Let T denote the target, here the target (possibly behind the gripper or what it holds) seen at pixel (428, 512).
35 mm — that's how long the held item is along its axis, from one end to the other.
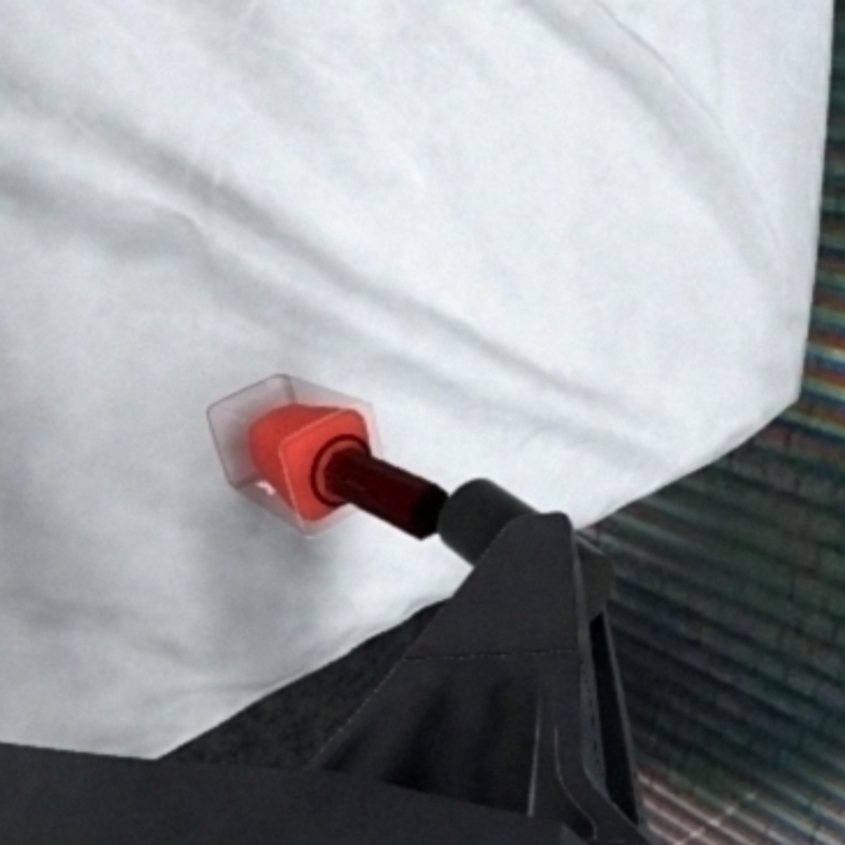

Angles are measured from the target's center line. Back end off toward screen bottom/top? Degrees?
Toward screen bottom, 8.0°

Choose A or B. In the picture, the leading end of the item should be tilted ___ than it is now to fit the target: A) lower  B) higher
A

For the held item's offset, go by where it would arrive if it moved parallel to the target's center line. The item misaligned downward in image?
No

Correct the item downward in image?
Yes

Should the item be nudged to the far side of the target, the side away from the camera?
No

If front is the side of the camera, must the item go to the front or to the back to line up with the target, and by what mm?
To the front, 5 mm.
